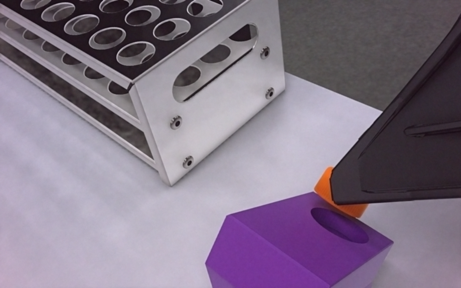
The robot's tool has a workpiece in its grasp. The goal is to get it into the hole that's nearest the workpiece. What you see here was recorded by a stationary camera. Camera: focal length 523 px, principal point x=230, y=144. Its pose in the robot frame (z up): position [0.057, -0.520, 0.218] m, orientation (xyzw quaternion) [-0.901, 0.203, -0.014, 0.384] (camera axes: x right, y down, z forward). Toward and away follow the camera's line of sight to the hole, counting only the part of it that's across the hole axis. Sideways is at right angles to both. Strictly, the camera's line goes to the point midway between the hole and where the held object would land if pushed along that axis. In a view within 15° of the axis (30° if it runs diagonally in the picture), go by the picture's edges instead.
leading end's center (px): x=336, y=203
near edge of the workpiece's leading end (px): x=334, y=206
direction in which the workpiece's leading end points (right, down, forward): [-0.50, 0.85, 0.16]
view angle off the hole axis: 71.0°
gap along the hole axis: 4.1 mm
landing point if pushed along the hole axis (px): x=332, y=211
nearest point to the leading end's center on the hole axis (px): x=344, y=215
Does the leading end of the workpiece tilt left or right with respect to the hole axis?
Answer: left
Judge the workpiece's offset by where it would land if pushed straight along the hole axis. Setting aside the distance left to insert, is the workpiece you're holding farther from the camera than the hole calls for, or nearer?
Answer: Farther
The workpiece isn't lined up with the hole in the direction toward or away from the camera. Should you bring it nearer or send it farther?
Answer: Nearer
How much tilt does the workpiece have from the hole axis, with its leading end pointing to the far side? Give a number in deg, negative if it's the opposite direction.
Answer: -8.4
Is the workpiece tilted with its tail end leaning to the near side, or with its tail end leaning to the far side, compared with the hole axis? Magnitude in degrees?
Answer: far side, 8.4°
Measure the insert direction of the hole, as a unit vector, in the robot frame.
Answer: [-0.61, -0.21, -0.76]
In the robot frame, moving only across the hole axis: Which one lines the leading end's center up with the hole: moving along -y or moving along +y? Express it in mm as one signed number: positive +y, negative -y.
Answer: -9.4
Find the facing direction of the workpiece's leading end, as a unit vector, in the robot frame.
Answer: [-0.73, -0.23, -0.64]
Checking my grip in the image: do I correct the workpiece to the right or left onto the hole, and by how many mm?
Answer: Right, 4.7 mm
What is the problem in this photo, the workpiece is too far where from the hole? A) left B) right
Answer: A
